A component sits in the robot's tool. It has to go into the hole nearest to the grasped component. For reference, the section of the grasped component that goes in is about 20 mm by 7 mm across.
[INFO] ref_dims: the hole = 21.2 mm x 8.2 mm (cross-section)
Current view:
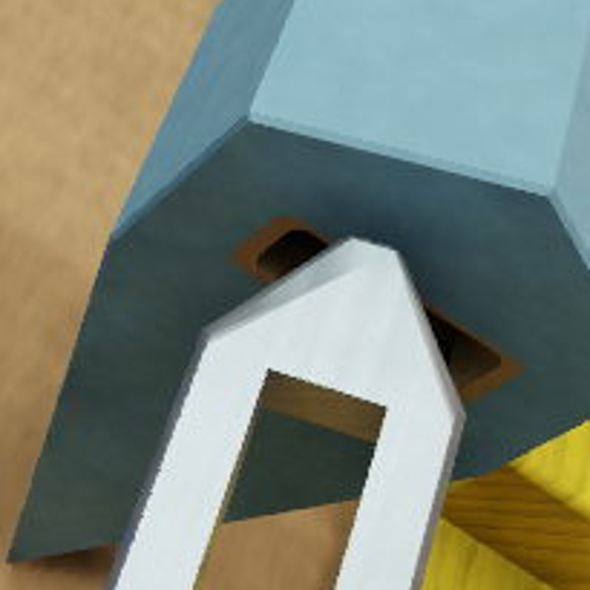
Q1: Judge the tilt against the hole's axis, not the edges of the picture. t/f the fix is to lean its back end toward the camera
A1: true
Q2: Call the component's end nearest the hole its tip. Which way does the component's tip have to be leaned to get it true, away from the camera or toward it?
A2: Away
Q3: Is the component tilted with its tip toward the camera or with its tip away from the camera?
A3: It's tilted 8° with its tip toward the camera.
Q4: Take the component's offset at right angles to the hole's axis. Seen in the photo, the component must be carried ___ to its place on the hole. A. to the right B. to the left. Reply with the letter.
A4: A
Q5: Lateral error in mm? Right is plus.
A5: -2 mm
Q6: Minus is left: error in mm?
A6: -2 mm
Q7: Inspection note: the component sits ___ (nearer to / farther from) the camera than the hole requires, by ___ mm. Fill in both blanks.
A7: Nearer to, 9 mm
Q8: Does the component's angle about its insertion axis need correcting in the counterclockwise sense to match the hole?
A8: No.
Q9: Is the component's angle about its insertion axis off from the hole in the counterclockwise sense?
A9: Yes.
